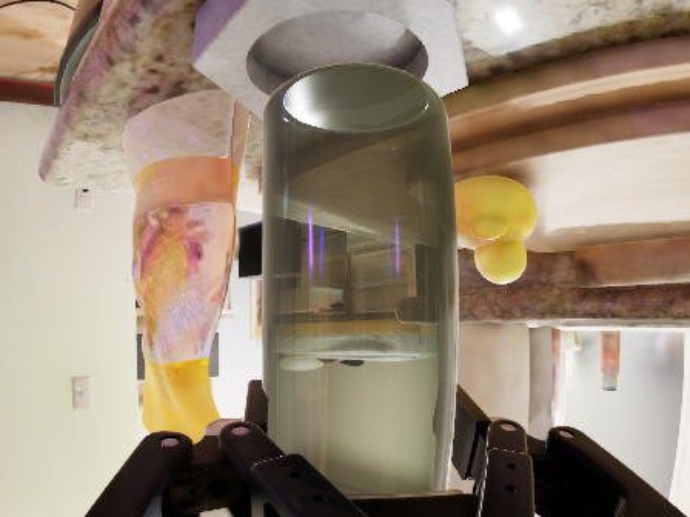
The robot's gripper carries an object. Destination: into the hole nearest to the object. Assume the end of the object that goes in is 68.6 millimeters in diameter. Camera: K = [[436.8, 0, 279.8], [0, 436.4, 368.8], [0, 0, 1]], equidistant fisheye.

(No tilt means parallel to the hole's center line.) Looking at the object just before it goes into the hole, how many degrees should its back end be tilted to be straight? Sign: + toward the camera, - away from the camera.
+2°

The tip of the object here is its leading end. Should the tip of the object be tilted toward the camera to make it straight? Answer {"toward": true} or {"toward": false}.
{"toward": false}

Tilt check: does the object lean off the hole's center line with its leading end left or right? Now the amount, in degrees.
right, 1°

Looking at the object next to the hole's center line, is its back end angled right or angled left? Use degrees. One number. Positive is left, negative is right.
+1

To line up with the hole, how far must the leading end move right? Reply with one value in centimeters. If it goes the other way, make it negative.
-0.5

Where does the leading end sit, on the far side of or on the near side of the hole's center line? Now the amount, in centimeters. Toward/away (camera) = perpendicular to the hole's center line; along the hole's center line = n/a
far side, 0.1 cm
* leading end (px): (354, 103)
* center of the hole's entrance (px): (337, 67)
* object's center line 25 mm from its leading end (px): (357, 160)
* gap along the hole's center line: 1.7 cm
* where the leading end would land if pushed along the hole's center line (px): (351, 68)
